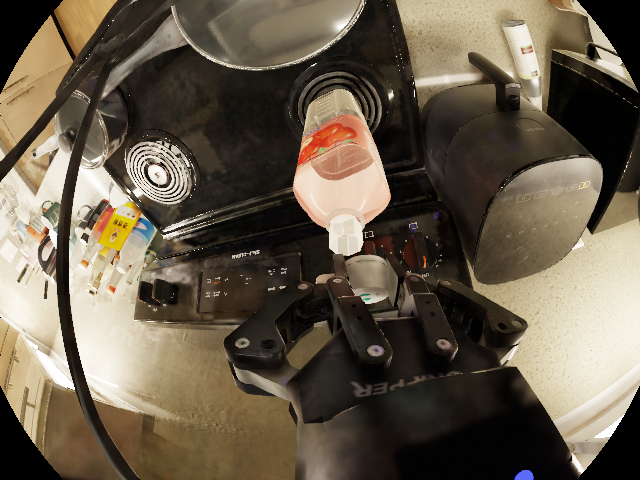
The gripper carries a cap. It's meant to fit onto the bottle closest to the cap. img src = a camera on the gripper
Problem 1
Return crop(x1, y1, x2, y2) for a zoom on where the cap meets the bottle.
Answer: crop(320, 220, 430, 330)
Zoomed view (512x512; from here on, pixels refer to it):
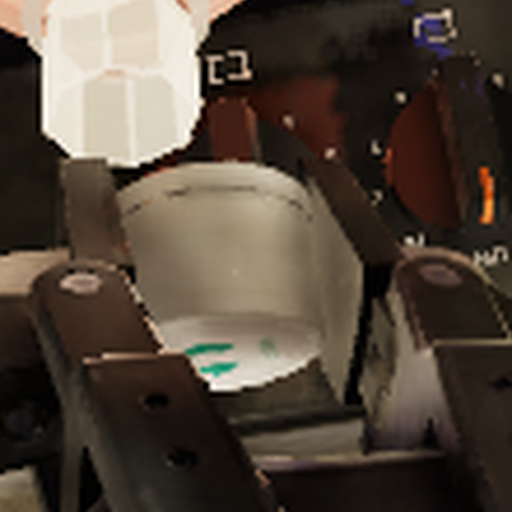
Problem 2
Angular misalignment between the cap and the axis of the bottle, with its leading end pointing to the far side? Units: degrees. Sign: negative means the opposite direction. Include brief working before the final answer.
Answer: If it were straight, the cap would be seen about 56° from end-on
It's seen about 62° from end-on
Its rear end leans 62 - 56 = 6° to the far side, so its leading end points to the near side
So: -6
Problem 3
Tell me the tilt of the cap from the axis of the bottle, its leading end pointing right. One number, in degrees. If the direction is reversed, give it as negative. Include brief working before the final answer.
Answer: Leading end at (206, 214)
20 mm back along its center line: (218, 337)
If it were straight, that would be at (216, 331)
The difference has a component of 1.8 px right
At about 7.07 px/mm, that's 1.8 / 7.07 = 0.3 mm
Its rear end leans asin(0.3 / 20) = 1° that way, so its leading end points left
So: -1
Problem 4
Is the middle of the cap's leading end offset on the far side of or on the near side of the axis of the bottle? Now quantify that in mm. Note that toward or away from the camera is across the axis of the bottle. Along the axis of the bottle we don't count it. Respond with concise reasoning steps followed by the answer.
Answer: Leading end at (206, 214), bottle at (120, 118)
Gap along the axis ≈ 20.1 mm
Pushed straight on, it lands at (195, 111)
Its miss has a component of 1.2 px to the near side
Scale that way ≈ 3.93 px/mm
Offset = 1.2 / 3.93 = 0.3 mm
So: near side, 0.3 mm
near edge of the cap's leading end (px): (205, 159)
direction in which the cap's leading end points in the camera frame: [0.00, -0.82, 0.58]
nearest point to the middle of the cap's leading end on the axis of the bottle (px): (125, 221)
